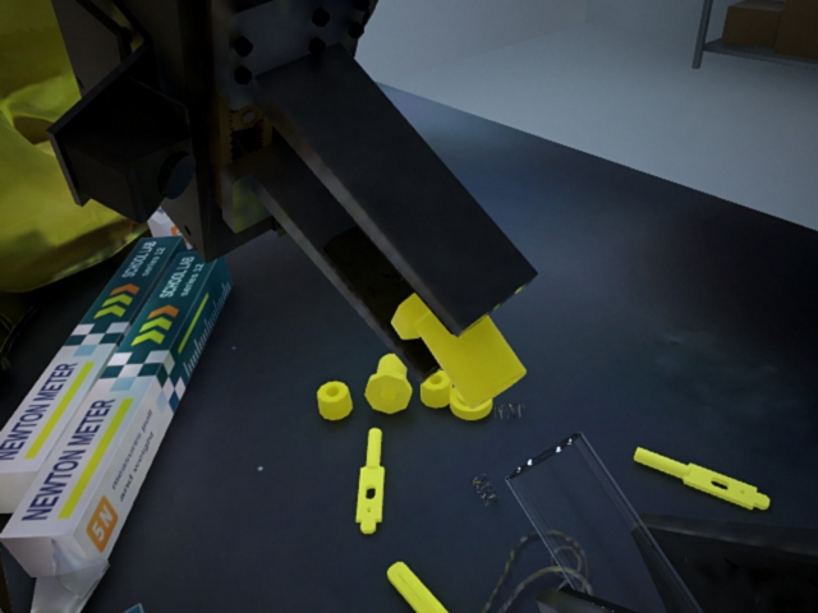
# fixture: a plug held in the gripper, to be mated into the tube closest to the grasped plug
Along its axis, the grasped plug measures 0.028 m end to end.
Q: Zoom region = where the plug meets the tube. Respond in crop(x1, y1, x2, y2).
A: crop(460, 300, 660, 500)
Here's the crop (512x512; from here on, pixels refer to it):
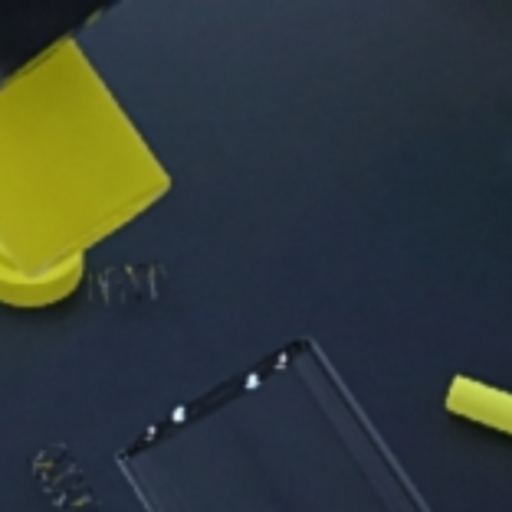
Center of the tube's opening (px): (211, 394)
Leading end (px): (99, 233)
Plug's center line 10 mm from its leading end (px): (38, 143)
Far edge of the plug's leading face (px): (103, 237)
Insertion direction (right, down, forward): [0.51, 0.82, -0.26]
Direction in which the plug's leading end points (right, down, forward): [0.54, 0.80, -0.26]
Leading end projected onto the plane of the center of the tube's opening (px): (203, 392)

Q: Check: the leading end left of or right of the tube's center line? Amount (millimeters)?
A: 0.5 mm left

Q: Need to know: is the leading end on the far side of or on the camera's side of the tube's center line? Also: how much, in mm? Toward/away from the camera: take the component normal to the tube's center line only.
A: Hard to tell from this view: probably between 4.0 mm to the camera's side and 20.0 mm to the far side. A closer look or another angle would help.

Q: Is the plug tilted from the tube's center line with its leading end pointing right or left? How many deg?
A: 1 deg right
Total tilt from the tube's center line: 1 deg
